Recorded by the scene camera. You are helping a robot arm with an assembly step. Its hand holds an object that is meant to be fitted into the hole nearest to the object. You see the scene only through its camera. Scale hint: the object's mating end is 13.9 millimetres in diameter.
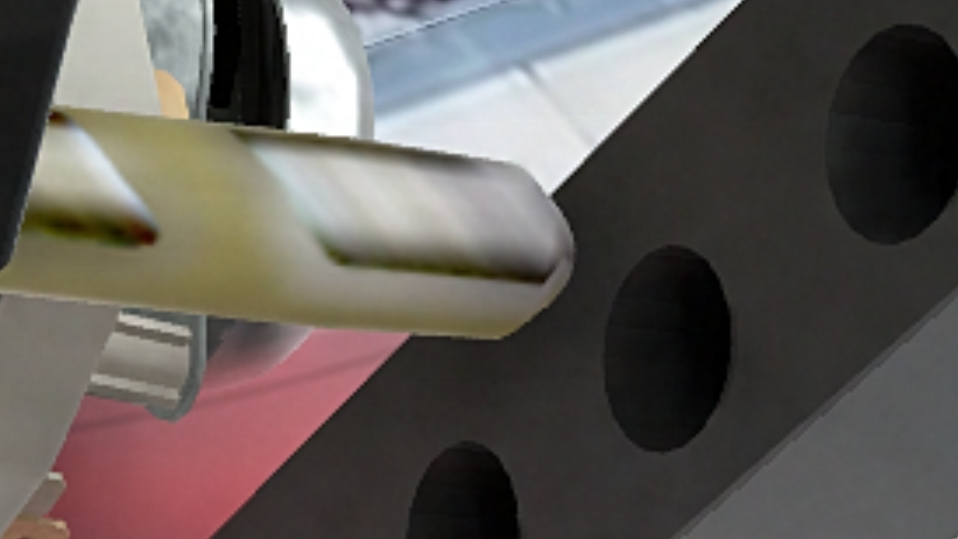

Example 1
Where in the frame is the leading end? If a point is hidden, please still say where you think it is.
(553, 256)
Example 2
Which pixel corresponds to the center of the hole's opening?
(665, 349)
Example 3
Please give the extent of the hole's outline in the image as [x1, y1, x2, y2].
[603, 246, 730, 452]
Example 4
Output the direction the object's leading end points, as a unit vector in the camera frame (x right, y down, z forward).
[0.84, 0.07, 0.54]
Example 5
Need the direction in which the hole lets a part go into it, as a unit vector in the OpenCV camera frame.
[0.83, 0.08, 0.56]
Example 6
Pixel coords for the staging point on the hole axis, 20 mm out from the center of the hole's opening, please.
(454, 326)
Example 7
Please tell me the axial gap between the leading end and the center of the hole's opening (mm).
6.7 mm
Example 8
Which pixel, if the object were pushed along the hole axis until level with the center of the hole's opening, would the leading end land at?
(621, 264)
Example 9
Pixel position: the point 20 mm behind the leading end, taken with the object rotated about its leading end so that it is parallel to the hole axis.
(339, 230)
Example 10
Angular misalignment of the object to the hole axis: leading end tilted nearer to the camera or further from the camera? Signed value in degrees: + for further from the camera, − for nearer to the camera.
-1
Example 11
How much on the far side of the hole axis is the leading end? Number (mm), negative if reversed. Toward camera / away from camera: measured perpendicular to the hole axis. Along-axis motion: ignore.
6.9
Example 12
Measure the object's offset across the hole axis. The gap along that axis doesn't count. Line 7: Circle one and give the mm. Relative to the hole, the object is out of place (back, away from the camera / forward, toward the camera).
Back, away from the camera, 6.9 mm
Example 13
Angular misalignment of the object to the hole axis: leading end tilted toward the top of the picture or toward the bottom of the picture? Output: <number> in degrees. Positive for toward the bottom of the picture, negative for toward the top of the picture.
-1
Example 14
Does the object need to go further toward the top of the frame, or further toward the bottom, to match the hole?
Further toward the bottom
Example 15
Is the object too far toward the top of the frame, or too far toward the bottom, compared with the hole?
Too far toward the top
